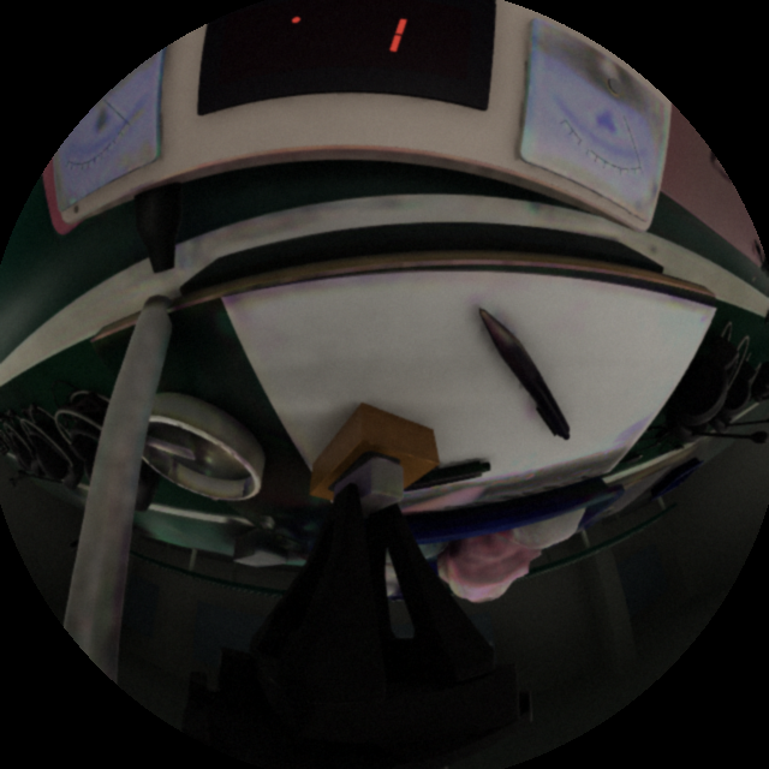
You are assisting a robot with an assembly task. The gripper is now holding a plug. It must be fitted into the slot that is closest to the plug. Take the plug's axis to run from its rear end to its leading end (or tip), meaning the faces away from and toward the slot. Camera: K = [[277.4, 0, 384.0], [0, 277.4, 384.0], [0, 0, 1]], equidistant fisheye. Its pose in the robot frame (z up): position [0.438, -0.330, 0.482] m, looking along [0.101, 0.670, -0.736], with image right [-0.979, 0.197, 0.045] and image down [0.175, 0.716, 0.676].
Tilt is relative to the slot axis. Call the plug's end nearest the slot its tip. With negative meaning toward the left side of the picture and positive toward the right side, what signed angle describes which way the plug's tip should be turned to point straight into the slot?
-3°
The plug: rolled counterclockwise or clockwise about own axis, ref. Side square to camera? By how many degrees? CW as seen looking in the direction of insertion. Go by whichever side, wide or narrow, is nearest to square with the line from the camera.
28 deg clockwise
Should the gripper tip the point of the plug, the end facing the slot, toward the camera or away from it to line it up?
Away from it
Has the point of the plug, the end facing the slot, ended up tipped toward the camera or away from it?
Toward the camera
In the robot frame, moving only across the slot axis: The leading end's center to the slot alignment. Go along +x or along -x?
+x
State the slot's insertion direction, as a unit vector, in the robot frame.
[0.00, 0.00, -1.00]
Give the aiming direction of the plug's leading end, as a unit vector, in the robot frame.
[-0.08, -0.07, -0.99]
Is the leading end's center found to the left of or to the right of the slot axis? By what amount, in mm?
2.3 mm right
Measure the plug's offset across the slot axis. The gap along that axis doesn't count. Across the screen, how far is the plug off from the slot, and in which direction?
2.3 mm to the right
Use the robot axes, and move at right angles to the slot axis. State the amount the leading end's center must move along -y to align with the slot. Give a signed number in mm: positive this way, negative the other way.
-16.8
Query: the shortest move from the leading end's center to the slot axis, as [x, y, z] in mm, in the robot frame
[6.9, 16.8, 0.0]
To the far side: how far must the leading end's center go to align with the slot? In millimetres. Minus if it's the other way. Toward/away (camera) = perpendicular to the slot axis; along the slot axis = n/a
18.0
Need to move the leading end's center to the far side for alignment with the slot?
yes
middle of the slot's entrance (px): (361, 476)
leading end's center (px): (366, 474)
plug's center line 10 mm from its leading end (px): (364, 495)
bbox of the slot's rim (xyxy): [331, 454, 395, 493]
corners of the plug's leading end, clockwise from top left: (334, 482), (373, 453), (404, 462), (360, 489)
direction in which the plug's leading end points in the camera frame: [0.02, -0.74, 0.67]
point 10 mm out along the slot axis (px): (361, 494)
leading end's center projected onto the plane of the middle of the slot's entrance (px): (365, 458)
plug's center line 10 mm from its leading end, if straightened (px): (366, 494)
